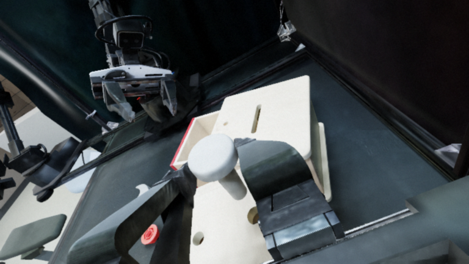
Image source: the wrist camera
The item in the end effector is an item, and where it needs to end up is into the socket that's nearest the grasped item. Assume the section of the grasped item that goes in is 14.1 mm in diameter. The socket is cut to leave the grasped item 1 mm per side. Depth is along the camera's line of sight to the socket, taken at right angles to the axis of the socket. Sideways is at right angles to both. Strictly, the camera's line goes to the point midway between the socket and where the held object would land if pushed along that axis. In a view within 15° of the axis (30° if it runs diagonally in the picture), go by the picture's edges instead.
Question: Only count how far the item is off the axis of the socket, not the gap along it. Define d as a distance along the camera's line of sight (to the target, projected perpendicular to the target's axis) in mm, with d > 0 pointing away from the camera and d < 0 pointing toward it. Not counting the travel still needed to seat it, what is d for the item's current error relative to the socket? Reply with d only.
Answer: 8
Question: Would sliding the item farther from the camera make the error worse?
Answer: Yes
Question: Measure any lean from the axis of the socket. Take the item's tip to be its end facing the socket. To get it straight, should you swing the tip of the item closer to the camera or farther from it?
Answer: closer
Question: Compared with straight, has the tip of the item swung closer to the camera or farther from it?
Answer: farther
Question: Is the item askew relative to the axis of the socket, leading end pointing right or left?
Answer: Left
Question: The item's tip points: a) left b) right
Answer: a
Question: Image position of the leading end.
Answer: [239, 192]
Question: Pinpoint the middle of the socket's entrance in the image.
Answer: [255, 215]
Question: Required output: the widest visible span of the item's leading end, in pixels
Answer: 17 px
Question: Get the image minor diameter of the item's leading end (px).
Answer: 14 px
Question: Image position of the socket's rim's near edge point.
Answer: [261, 221]
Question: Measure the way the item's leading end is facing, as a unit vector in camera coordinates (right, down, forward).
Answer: [0.37, 0.67, 0.65]
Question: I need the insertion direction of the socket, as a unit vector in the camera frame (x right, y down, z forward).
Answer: [0.45, 0.66, 0.60]
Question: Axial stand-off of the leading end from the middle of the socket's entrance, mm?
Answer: 27 mm
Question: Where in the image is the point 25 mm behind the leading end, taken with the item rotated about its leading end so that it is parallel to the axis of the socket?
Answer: [224, 176]
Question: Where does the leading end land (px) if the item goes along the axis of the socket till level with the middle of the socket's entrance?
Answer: [252, 207]
